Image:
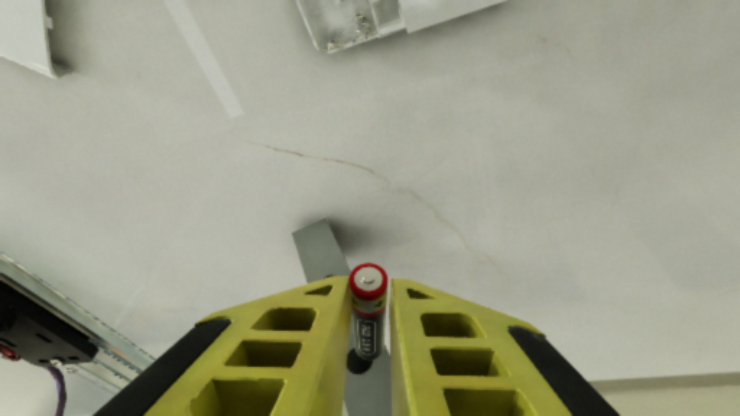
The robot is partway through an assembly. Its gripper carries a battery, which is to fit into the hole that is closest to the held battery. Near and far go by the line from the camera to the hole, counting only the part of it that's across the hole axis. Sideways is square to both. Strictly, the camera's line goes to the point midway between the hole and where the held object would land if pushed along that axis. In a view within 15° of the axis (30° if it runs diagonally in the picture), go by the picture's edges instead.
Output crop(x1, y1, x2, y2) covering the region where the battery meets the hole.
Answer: crop(270, 266, 420, 416)
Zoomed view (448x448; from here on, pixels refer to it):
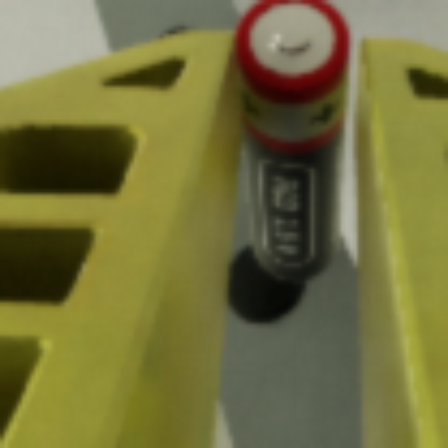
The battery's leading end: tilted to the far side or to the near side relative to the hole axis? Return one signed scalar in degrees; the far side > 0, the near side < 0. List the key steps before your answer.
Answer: Leading end at [295, 239]
30 mm back along its center line: [293, 114]
If it were straight, that would be at [220, 93]
The difference has a component of 49.4 px to the near side
At about 8.26 px/mm, that's 49.4 / 8.26 = 6.0 mm
Its rear end leans asin(6.0 / 30) = 12° that way, so its leading end points to the far side
Final answer: 12
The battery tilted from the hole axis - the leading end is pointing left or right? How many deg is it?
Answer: Left, 10°
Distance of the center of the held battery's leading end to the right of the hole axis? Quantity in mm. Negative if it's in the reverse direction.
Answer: 5.5
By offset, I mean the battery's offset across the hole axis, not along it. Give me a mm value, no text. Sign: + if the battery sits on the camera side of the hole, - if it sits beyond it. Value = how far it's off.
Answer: 7.0
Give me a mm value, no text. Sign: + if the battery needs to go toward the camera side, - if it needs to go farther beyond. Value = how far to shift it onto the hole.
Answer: -7.0
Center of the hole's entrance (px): [265, 279]
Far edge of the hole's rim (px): [247, 245]
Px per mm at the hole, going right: 7.9
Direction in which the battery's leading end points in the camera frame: [0.01, 0.69, 0.72]
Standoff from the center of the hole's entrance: 15.8 mm
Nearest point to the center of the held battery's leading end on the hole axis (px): [230, 219]
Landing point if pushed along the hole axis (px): [326, 299]
